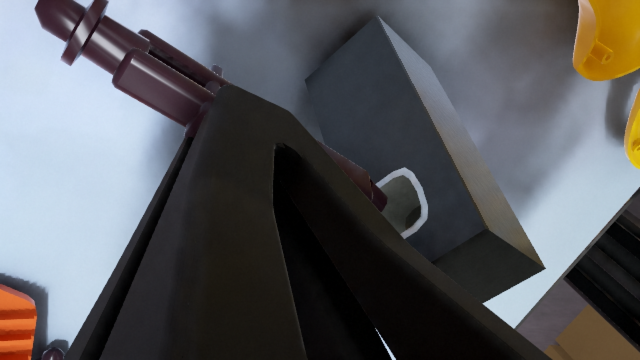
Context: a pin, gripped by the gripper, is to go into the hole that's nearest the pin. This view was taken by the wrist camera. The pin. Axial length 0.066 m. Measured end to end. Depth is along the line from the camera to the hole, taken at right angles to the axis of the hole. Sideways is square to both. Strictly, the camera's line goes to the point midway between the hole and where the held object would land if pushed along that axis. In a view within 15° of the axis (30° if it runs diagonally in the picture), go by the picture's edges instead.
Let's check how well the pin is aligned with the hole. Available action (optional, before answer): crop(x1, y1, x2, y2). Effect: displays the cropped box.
crop(300, 100, 470, 270)
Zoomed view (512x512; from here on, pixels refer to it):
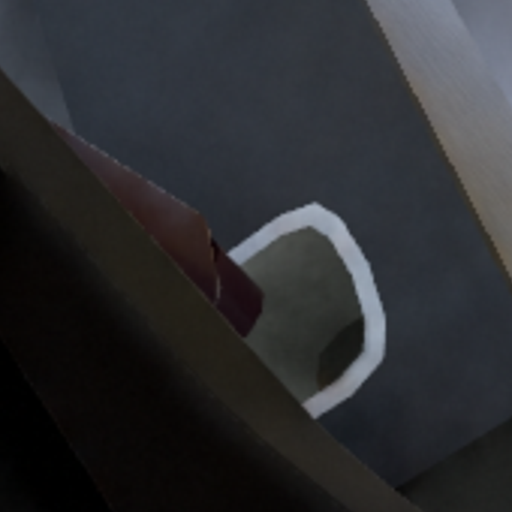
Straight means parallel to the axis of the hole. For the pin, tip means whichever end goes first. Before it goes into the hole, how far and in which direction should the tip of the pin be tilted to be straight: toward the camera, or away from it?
15° away from the camera
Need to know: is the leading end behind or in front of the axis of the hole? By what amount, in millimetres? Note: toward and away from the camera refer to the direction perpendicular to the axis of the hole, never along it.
2.4 mm in front
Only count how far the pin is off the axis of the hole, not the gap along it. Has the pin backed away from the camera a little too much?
No
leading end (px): [234, 318]
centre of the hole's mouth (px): [284, 321]
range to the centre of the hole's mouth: 11.2 cm
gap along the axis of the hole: 7.3 mm
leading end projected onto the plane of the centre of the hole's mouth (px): [297, 354]
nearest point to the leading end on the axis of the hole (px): [222, 284]
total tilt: 15 degrees
